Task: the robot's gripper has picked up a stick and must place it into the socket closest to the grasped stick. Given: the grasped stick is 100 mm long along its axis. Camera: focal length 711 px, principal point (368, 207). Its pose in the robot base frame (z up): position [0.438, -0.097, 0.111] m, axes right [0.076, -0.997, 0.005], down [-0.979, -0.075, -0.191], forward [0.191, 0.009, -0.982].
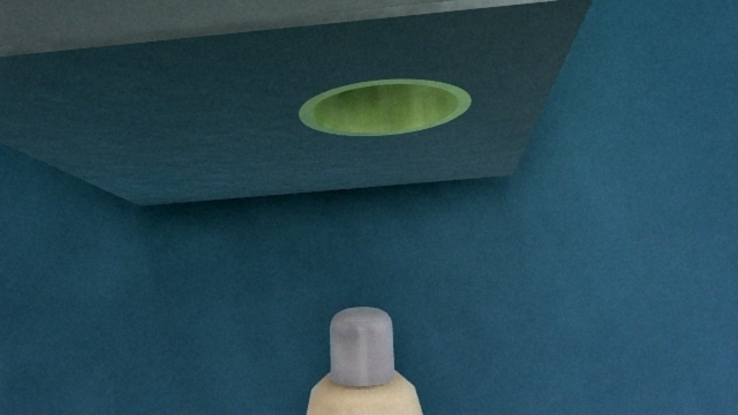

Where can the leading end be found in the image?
(360, 310)

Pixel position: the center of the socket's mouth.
(384, 110)

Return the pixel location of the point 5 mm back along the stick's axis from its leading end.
(362, 360)

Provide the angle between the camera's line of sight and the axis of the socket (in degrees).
71.4°

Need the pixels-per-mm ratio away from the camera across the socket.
3.1

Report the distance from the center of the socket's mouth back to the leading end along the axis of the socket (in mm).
20.5 mm

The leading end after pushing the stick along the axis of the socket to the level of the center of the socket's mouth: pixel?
(348, 112)

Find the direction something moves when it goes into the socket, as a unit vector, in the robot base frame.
[0.99, 0.14, 0.00]

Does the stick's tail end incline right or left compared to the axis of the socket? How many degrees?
Left, 2.0°

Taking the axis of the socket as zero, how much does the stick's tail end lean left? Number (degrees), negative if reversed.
2.0

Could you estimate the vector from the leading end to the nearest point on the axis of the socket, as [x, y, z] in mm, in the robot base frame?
[0.5, -3.7, -0.1]

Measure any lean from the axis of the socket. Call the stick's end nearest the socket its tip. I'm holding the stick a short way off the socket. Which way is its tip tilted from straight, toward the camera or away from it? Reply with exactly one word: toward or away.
toward

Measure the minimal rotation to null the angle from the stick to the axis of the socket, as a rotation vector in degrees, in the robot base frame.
[-2, 14, 2]

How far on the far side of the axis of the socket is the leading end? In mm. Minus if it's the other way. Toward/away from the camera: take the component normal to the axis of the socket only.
-0.2

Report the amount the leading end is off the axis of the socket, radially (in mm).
3.8 mm
